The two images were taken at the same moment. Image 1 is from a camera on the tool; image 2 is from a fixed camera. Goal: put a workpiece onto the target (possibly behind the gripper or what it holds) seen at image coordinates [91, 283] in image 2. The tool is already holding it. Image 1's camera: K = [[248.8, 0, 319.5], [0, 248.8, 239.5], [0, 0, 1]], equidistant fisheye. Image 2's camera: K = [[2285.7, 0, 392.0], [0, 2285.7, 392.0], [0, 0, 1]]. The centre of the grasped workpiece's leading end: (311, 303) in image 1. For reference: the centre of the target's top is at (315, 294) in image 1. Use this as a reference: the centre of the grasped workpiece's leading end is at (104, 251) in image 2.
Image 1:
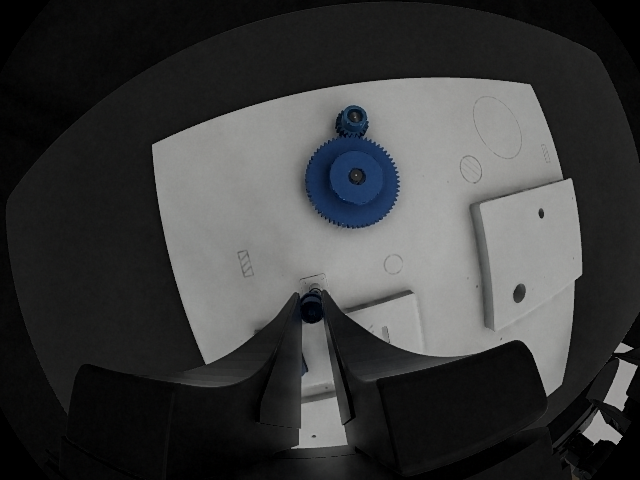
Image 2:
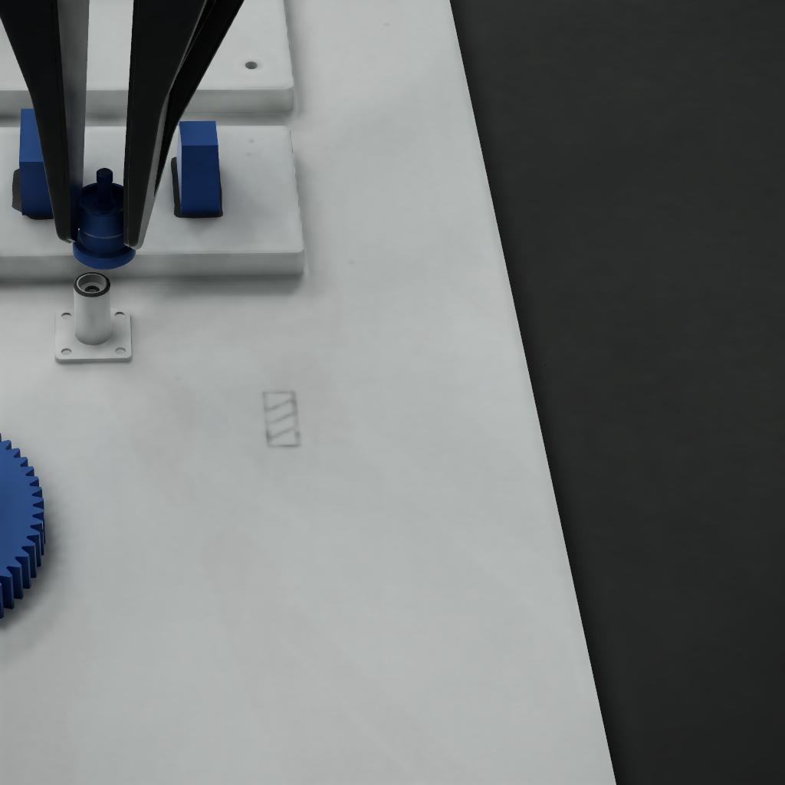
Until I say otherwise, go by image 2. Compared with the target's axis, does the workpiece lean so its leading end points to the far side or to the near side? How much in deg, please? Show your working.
Leading end at (104, 251)
20 mm back along its center line: (104, 179)
If it were straight, that would be at (102, 182)
The difference has a component of 3.4 px to the far side
At about 2.82 px/mm, that's 3.4 / 2.82 = 1.2 mm
Its tail end leans asin(1.2 / 20) = 3° that way, so its leading end points to the near side
Final answer: 3° to the near side
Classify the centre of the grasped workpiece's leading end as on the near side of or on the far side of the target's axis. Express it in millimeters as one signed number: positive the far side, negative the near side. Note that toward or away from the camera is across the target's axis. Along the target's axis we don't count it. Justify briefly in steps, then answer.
Image 2: leading end at (104, 251), target at (91, 283)
Image 1: leading end at (311, 303), target at (315, 294)
Let g be the gap along the axis, d the offset away from image 2's camera, and s the offset to the right in image 2
s ≈ 3.0 mm
In image 2 it looks 7.1 mm out along the axis: 0.76 g + 0.65 d = 7.1
In image 1 it looks 4.9 mm out along the axis: 0.25 g + 0.94 d + 0.21 s = 4.9
Solving: g = 7.1 mm, d = 2.7 mm
Final answer: 2.7
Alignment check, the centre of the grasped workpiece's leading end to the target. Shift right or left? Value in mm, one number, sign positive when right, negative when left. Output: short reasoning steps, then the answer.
Leading end at (104, 251), target at (91, 283)
Gap along the axis ≈ 7.0 mm
Pushed straight on, it lands at (104, 275)
Its miss has a component of 13.2 px right
Scale that way ≈ 4.4 px/mm
Offset = 13.2 / 4.4 = 3.0 mm
Final answer: -3.0
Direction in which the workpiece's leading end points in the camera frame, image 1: [-0.03, -0.09, 1.00]
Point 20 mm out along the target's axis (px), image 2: (90, 215)
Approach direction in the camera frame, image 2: [-0.07, 0.72, 0.69]
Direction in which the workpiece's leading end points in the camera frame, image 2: [-0.08, 0.76, 0.64]
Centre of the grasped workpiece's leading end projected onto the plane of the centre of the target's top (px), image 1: (311, 300)
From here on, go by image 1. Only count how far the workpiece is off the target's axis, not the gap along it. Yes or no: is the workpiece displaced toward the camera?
No
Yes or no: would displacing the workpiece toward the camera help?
Yes
